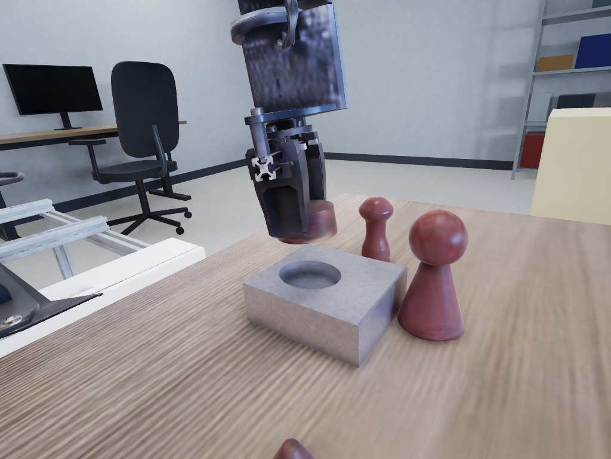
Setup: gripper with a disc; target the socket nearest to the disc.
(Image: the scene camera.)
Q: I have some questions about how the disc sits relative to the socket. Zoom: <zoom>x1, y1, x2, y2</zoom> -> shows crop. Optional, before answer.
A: <zoom>250, 210, 350, 310</zoom>
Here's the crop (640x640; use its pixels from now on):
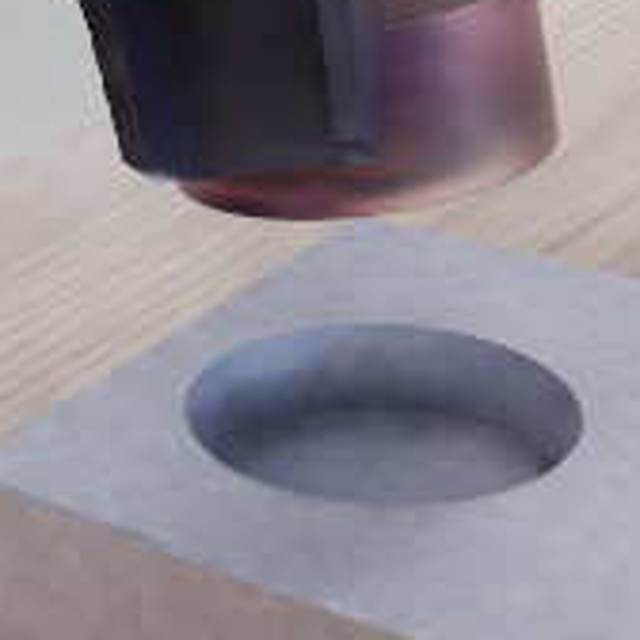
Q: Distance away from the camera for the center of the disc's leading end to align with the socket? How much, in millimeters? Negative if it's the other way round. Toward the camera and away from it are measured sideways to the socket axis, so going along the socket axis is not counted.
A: 0
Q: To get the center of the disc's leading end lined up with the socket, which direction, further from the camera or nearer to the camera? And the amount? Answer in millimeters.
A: 0 mm
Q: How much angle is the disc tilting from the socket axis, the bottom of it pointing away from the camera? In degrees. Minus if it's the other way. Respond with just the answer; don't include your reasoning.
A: -3.6
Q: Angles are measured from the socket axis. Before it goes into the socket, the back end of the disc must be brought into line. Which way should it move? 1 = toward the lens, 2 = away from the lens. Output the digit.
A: 1
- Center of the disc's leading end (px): (364, 158)
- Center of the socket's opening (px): (380, 407)
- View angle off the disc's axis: 71.4°
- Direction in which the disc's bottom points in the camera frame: [0.16, 0.94, 0.30]
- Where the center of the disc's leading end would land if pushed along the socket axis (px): (379, 406)
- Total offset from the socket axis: 0 mm
